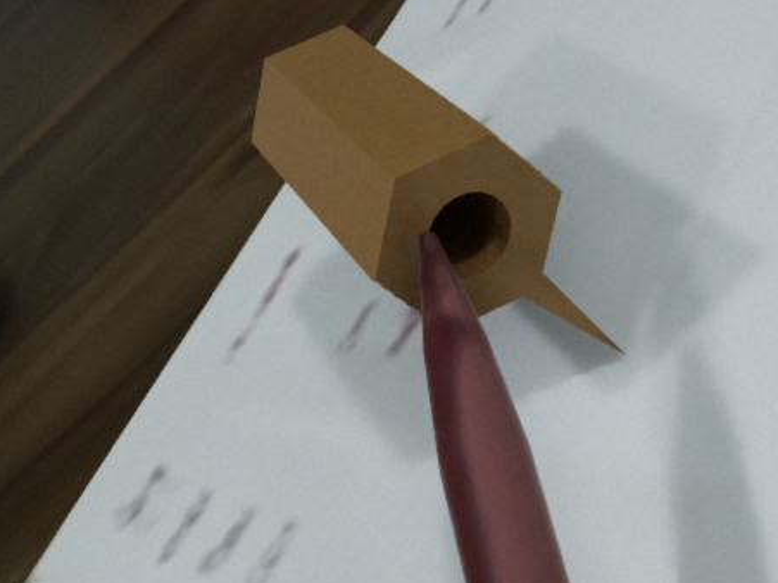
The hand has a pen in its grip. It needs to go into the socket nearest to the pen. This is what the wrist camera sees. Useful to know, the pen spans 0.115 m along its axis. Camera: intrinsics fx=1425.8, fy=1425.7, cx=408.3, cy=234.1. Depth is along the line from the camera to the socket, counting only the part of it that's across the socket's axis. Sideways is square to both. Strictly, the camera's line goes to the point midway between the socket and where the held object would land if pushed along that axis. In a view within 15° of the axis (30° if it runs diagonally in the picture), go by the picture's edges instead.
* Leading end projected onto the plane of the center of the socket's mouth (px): (421, 228)
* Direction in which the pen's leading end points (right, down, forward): [-0.18, -0.73, 0.66]
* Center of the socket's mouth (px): (469, 235)
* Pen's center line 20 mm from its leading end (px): (463, 378)
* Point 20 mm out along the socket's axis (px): (547, 305)
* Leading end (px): (426, 233)
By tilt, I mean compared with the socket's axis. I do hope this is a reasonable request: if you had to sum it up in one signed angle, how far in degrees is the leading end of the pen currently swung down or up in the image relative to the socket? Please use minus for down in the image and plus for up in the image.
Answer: +23°
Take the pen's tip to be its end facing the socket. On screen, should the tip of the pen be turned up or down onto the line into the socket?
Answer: down
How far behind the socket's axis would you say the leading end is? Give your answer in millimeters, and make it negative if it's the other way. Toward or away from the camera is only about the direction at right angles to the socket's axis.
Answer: -5.2
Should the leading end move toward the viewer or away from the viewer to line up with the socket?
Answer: Away
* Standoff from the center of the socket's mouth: 1.6 mm
